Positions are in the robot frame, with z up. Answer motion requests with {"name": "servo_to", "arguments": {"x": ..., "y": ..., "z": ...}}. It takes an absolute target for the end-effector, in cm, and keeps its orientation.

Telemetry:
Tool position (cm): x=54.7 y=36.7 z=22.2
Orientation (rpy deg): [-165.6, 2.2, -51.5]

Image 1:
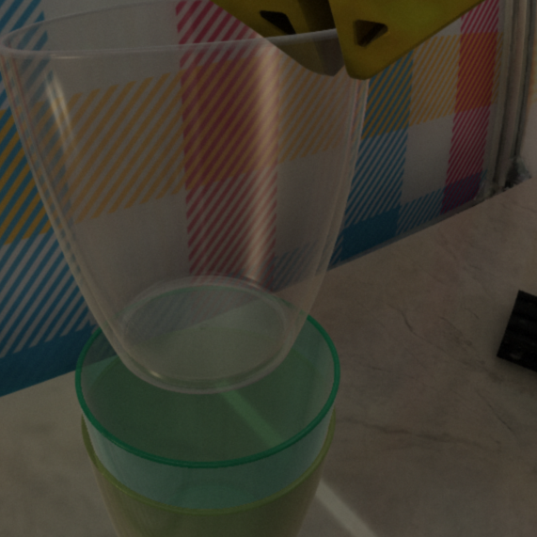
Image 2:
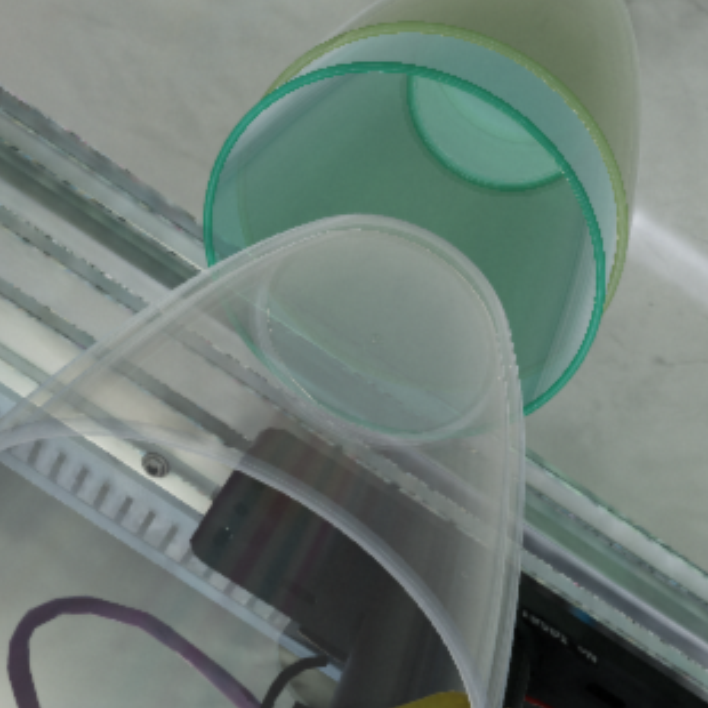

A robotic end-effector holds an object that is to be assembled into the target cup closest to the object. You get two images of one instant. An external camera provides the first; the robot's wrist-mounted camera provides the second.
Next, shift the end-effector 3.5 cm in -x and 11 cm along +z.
{"name": "servo_to", "arguments": {"x": 51.2, "y": 36.7, "z": 33.2}}
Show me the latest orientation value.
[-165.6, 2.2, -51.5]
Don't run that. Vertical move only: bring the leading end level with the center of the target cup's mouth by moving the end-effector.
{"name": "servo_to", "arguments": {"x": 54.7, "y": 36.7, "z": 20.6}}
